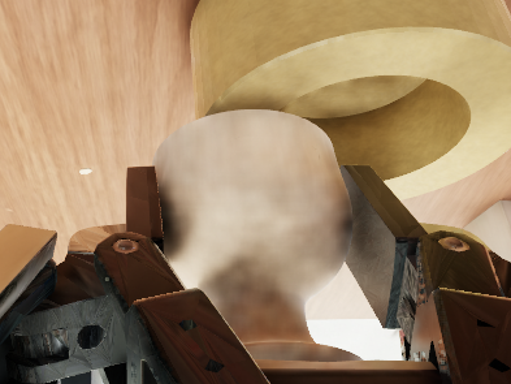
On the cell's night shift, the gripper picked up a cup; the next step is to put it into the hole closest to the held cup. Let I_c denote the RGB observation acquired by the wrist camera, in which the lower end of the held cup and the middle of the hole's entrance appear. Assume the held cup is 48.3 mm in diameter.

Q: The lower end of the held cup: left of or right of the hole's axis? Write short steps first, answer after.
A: Leading end at [241, 163], hole at [360, 137]
Gap along the axis ≈ 2.5 mm
Pushed straight in, it lands at [240, 155]
Its miss has a component of 120.9 px left
Scale that way ≈ 4.04 px/mm
Offset = 120.9 / 4.04 = 29.9 mm
Answer: left
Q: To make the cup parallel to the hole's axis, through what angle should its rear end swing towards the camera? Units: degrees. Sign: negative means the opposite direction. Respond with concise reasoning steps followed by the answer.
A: Leading end at [241, 163]
30 mm back along its center line: [254, 272]
If it were straight, that would be at [254, 275]
The difference has a component of 2.7 px closer to the camera
At about 1.67 px/mm, that's 2.7 / 1.67 = 1.6 mm
Its rear end leans asin(1.6 / 30) = 3° that way, so its leading end points farther from the camera
Answer: -3
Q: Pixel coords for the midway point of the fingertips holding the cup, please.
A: [242, 197]
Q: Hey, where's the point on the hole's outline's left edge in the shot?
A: [257, 152]
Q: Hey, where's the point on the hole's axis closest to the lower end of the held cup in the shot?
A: [362, 146]
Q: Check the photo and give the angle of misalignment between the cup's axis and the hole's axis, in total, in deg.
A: 3
